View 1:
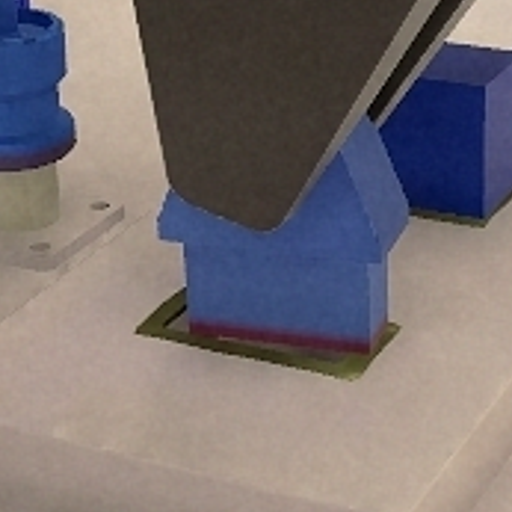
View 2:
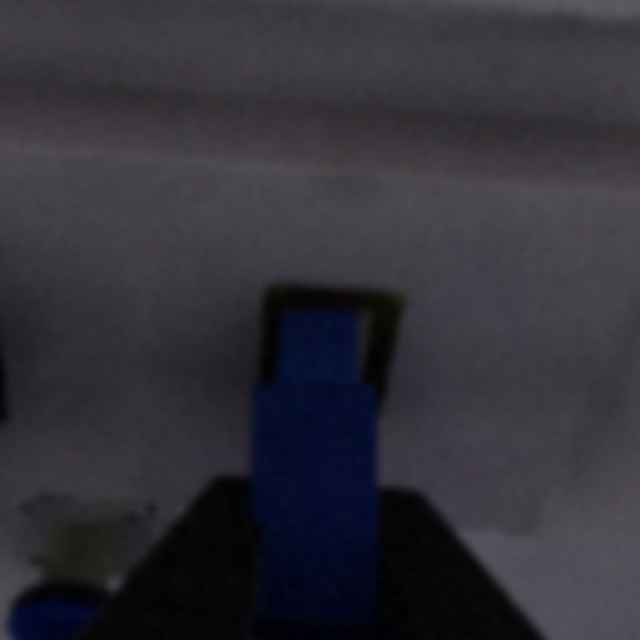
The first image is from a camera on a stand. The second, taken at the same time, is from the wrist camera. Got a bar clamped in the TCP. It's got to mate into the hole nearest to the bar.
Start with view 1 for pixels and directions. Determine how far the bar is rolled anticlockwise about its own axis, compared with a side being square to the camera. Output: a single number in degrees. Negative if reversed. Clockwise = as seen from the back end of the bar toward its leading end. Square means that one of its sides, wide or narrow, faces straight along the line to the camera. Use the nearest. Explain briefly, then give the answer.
Across its leading end, its midline runs from (201, 318) to (379, 339)
Square to the camera, that would run from (194, 333) to (383, 324)
So it's rolled about 20° clockwise
Answer: -20
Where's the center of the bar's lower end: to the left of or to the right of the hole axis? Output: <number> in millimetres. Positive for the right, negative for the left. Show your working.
Leading end at (289, 328), hole at (265, 328)
Gap along the axis ≈ 0.5 mm
Pushed straight in, it lands at (289, 333)
Its miss has a component of 23.7 px to the right
Scale that way ≈ 10.45 px/mm
Offset = 23.7 / 10.45 = 2.3 mm
Answer: 2.3
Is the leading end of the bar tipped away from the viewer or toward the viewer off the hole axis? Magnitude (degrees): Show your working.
If it were straight, the bar would be seen about 62° from end-on
It's seen about 63° from end-on
Its back end leans 63 - 62 = 1° away from the viewer, so its leading end points toward the viewer
Answer: 1° toward
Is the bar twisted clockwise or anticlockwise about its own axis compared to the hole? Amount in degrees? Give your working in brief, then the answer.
Across its leading end, its midline runs from (201, 318) to (379, 339)
Matched to the hole, that would run from (206, 313) to (375, 345)
So it's rolled about 8° anticlockwise
Answer: 8° anticlockwise
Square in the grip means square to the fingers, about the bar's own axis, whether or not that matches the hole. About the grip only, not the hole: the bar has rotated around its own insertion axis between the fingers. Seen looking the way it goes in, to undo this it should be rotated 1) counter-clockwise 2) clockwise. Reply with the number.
2
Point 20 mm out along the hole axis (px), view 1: (257, 134)
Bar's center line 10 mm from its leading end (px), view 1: (284, 233)
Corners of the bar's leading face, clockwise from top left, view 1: (212, 304), (388, 324), (369, 354), (189, 332)
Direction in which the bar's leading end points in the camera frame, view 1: [0.02, 0.90, 0.44]
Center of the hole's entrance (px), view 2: (322, 376)
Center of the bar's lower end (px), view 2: (324, 363)
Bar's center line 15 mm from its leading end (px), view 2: (320, 514)
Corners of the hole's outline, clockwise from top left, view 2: (289, 303), (376, 310), (351, 440), (274, 434)
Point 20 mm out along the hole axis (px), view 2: (318, 581)
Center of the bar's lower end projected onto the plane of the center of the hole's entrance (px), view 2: (324, 359)
